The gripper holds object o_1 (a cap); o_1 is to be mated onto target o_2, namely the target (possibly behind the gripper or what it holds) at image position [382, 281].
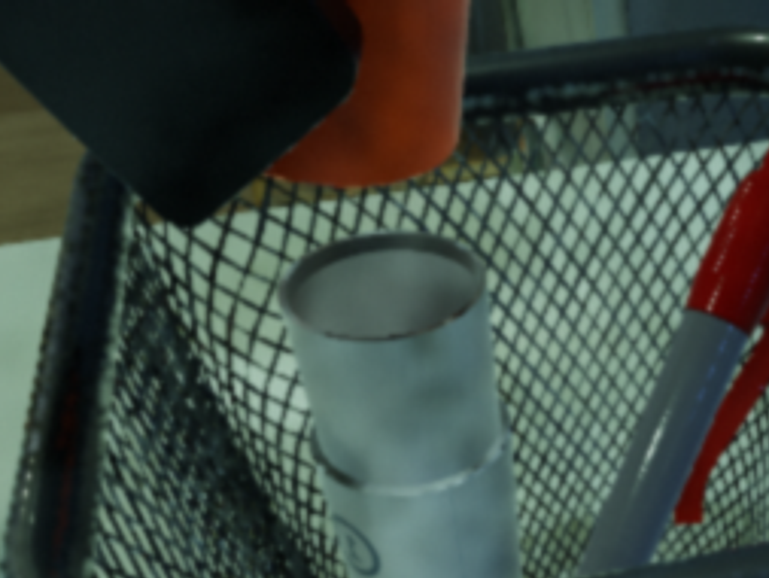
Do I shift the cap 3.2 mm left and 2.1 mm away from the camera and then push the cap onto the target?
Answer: No. That move goes the wrong way. Swing the cap's back end 12° left and 6° away from the camera, pivoting on its leading end. Move the cap 3.2 mm right and 2.1 mm away from the camera. Then push it straight on.
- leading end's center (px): (314,108)
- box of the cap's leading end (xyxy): [158, 37, 458, 189]
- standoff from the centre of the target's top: 17.9 mm
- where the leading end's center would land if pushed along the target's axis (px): (356,294)
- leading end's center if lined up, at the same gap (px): (346,95)
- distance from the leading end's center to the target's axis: 3.8 mm
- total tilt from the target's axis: 13°
